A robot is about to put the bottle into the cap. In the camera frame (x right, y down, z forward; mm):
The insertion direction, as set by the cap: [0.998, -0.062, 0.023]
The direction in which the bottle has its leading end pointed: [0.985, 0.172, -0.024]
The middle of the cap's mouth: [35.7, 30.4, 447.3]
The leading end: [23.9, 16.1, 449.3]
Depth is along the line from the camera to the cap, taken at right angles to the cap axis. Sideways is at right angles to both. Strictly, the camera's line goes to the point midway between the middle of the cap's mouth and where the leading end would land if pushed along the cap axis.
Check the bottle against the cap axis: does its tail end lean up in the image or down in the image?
up

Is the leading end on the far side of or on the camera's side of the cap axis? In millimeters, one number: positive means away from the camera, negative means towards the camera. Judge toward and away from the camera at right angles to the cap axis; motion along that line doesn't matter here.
1.5

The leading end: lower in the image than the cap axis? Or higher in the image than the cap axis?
higher

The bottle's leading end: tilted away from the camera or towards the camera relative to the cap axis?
towards
